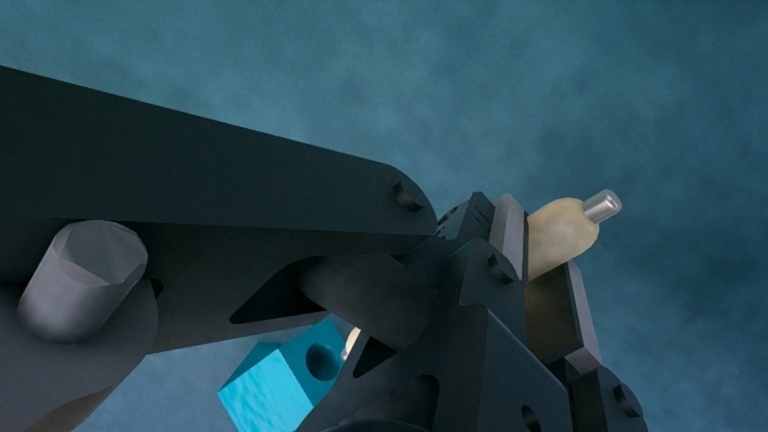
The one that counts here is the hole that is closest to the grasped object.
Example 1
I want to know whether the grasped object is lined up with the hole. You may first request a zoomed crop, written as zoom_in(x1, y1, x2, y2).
zoom_in(260, 300, 370, 410)
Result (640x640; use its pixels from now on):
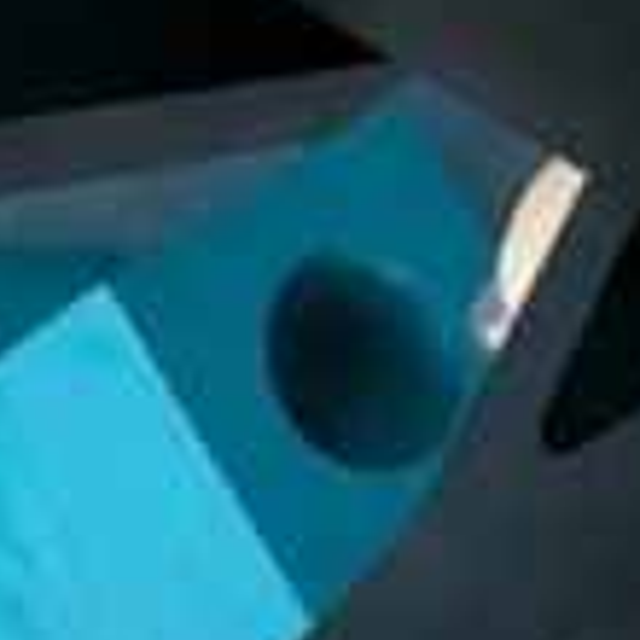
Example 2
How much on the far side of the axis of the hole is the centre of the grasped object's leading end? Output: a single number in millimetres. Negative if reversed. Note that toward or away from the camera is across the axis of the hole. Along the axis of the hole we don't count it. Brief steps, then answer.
Leading end at (490, 331), hole at (366, 356)
Gap along the axis ≈ 15.3 mm
Pushed straight in, it lands at (353, 412)
Its miss has a component of 38.3 px toward the camera
Scale that way ≈ 13.64 px/mm
Offset = 38.3 / 13.64 = 2.8 mm
Final answer: -2.8
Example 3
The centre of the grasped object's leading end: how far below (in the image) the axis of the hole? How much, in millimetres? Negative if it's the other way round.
2.5
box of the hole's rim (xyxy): [265, 243, 463, 473]
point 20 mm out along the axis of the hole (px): (547, 245)
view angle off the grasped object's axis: 39 deg
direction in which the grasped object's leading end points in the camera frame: [-0.61, 0.52, 0.60]
